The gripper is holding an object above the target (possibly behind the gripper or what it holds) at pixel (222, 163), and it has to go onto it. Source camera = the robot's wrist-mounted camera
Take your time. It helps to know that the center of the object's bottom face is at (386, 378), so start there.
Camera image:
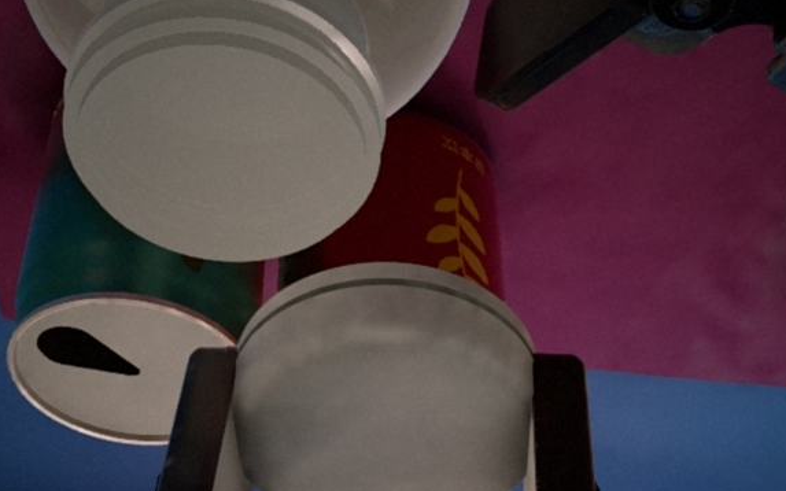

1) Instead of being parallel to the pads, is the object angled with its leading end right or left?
left
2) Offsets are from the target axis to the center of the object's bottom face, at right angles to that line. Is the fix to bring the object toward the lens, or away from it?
Toward the lens, 20.2 mm.
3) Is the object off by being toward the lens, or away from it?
Away from the lens, 20.2 mm.
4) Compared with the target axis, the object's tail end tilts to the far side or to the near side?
near side
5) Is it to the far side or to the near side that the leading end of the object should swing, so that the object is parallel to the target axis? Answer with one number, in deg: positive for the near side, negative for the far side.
7
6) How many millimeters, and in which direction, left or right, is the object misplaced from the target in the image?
21.6 mm, right
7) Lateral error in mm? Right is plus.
21.6 mm
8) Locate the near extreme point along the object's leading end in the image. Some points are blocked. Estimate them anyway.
(400, 261)
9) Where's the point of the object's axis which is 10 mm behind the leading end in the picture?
(386, 435)
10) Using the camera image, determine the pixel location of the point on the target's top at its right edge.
(367, 172)
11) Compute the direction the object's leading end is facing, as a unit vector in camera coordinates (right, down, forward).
[-0.02, -0.74, 0.67]
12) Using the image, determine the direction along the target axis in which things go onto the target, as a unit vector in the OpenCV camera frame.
[-0.03, -0.82, 0.57]
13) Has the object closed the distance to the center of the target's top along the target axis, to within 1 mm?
no
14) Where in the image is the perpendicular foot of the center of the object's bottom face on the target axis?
(212, 262)
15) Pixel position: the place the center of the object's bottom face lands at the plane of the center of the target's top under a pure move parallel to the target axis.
(386, 284)
